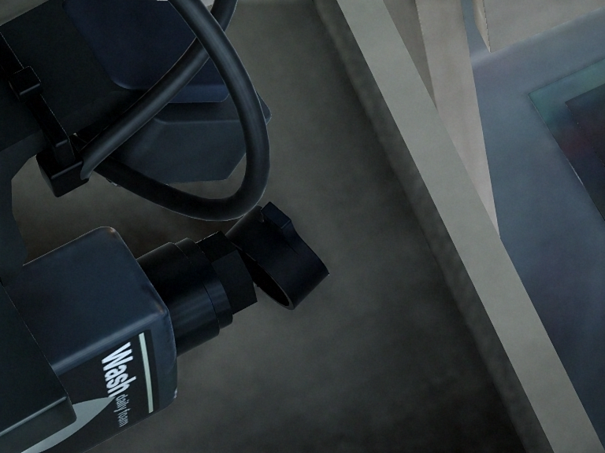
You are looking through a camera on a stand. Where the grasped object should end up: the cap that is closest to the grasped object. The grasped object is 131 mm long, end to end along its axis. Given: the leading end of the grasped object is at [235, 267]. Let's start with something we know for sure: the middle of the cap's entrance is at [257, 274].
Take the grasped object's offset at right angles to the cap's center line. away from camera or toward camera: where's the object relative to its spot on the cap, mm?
toward camera, 9.2 mm
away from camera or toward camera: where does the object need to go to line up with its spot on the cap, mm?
away from camera, 9.2 mm
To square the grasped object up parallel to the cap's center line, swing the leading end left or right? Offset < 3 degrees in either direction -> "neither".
Left
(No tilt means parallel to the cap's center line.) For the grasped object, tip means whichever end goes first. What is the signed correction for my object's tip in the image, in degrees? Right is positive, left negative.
-17.2°
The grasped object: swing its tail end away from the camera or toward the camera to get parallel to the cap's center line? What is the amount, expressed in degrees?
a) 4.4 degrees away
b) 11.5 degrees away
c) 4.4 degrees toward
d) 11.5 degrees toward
a
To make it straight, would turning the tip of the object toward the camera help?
Yes
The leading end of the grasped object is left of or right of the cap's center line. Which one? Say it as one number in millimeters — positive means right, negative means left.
-6.1
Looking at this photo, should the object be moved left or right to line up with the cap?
It should be moved right.
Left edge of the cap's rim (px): [225, 243]
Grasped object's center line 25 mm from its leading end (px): [161, 306]
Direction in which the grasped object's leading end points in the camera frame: [0.85, -0.45, 0.27]
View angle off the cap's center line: 79.8 degrees
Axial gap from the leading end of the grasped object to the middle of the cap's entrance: 4.7 mm
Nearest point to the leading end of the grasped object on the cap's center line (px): [246, 285]
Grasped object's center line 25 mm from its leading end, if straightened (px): [175, 327]
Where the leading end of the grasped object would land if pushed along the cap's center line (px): [246, 256]
